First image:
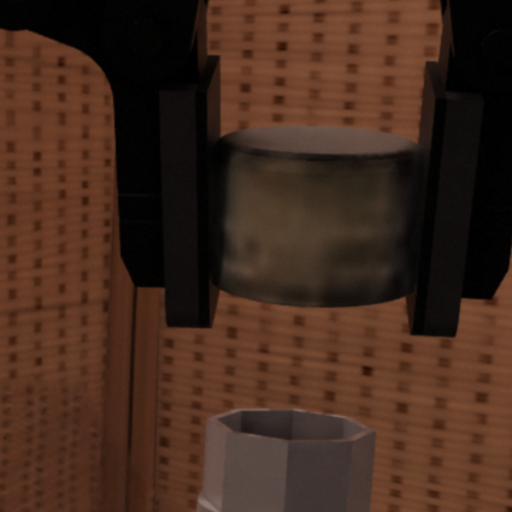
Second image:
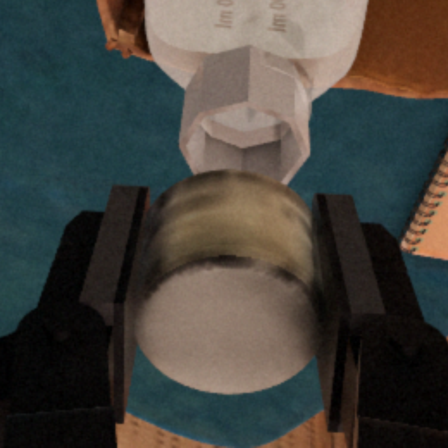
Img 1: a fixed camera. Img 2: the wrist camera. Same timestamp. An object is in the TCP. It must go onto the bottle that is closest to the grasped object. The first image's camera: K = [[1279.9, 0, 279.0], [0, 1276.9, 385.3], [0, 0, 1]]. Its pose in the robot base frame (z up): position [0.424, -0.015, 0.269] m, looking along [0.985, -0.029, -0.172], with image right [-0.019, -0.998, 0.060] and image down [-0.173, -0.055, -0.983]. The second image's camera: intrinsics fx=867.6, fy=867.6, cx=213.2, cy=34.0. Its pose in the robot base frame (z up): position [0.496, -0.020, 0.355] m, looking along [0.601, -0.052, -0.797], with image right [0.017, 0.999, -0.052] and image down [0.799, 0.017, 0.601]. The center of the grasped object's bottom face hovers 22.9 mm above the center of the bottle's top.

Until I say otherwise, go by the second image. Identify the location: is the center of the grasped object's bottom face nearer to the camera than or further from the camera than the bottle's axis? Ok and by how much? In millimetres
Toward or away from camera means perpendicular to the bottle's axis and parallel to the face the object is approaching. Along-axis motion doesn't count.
further, 0.6 mm
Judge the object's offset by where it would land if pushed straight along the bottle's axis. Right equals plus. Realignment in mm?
2.1 mm
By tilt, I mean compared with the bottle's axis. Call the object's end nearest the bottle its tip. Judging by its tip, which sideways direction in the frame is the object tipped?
Left
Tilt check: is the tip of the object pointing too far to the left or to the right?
left
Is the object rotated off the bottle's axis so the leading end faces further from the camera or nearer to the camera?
further
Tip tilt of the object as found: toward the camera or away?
As found, the tip is tilted 9.8° away from the camera.
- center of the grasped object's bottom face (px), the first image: (313, 278)
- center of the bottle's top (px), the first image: (291, 424)
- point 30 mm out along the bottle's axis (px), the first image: (303, 231)
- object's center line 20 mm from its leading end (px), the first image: (318, 148)
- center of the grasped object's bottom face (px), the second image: (229, 241)
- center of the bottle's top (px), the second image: (244, 150)
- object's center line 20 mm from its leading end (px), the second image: (229, 324)
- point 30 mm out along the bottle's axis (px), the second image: (240, 272)
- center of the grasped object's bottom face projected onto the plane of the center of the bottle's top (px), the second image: (233, 151)
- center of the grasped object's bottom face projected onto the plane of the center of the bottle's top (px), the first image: (304, 424)
